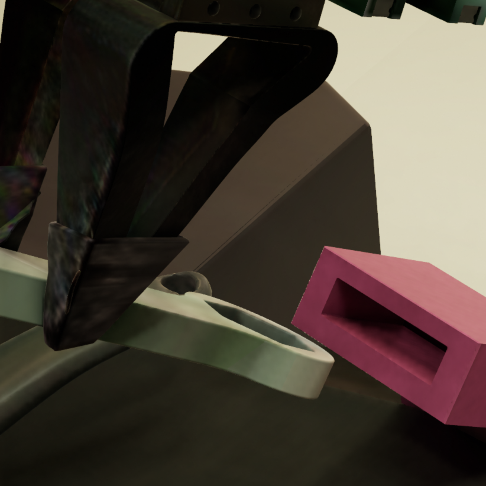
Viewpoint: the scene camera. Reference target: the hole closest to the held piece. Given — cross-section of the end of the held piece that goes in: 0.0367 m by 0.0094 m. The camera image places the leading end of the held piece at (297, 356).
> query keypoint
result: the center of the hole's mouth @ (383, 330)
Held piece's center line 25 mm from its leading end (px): (233, 340)
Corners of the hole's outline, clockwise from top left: (337, 277), (448, 347), (430, 385), (320, 314)
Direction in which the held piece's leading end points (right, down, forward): [0.54, 0.15, 0.83]
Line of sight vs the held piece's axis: 35°
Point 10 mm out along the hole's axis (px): (357, 327)
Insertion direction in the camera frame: [0.60, 0.07, 0.80]
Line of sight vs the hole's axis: 37°
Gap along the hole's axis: 27.7 mm
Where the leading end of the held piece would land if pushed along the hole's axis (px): (370, 364)
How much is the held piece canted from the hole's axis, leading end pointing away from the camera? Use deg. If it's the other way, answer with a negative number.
4
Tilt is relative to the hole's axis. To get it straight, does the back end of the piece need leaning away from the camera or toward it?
Away from the camera
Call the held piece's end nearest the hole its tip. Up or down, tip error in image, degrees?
Down 5°
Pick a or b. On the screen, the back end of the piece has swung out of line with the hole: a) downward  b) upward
b
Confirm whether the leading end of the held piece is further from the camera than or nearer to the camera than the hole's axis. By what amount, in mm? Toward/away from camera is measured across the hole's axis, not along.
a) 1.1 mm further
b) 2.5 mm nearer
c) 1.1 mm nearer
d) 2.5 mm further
d
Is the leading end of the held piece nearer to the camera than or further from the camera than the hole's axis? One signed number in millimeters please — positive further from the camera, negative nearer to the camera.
2.5
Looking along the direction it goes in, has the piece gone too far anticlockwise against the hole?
Yes
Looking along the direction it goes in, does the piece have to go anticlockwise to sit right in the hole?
No
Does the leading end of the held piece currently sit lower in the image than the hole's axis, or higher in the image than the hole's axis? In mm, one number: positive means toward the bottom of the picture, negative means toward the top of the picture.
8.3
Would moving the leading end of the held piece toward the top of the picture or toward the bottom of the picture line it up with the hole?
Up
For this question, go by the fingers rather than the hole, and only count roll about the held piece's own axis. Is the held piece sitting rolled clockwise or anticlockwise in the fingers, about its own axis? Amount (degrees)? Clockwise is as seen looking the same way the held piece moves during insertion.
1° anticlockwise
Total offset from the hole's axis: 8.7 mm
